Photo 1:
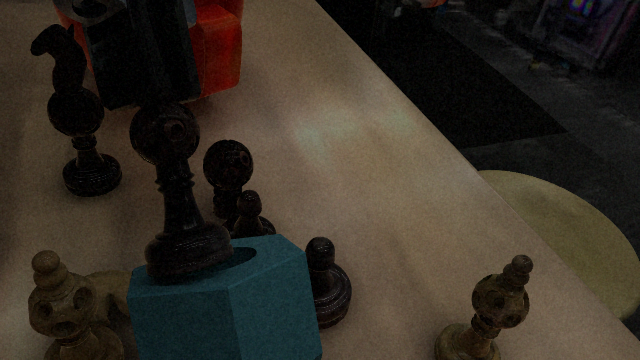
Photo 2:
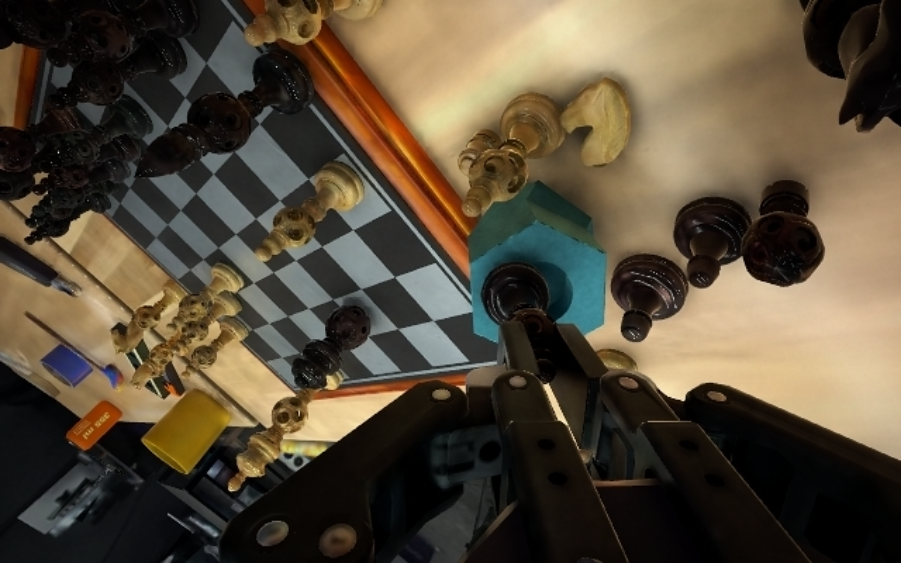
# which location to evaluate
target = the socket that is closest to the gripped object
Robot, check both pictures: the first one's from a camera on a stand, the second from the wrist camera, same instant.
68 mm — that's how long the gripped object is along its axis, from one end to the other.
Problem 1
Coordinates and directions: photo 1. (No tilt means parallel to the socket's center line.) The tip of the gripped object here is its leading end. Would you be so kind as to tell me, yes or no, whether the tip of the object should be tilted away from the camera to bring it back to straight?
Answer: Yes
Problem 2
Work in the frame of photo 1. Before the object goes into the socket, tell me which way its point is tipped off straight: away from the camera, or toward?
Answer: Toward
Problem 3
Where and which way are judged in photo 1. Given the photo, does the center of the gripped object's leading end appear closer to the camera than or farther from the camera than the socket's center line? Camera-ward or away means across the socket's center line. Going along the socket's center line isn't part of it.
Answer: closer
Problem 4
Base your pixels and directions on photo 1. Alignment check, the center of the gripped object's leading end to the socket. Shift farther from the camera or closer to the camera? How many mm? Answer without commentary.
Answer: farther, 8.0 mm
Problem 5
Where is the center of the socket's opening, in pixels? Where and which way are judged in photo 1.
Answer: [215, 260]
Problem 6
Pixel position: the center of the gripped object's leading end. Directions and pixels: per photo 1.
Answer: [191, 263]
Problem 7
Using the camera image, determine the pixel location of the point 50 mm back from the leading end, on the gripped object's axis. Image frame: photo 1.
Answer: [160, 112]
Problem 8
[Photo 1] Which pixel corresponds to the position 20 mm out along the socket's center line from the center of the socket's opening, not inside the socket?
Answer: [204, 204]
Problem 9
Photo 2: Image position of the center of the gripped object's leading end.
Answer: [513, 292]
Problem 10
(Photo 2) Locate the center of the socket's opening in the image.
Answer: [538, 294]
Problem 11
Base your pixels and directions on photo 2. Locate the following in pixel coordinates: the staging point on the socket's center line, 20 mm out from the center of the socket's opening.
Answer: [545, 315]
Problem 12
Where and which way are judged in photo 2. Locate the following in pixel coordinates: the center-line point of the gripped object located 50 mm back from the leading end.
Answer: [533, 349]
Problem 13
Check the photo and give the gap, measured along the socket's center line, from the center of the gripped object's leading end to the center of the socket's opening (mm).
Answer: 2.7 mm
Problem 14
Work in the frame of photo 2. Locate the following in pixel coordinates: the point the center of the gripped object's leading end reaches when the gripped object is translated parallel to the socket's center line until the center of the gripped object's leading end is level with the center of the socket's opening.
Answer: [513, 289]
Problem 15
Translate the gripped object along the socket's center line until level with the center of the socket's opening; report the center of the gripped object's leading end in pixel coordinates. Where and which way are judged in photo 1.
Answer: [193, 271]
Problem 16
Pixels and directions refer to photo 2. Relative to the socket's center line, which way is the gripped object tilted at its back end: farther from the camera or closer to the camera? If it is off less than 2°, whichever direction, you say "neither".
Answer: neither
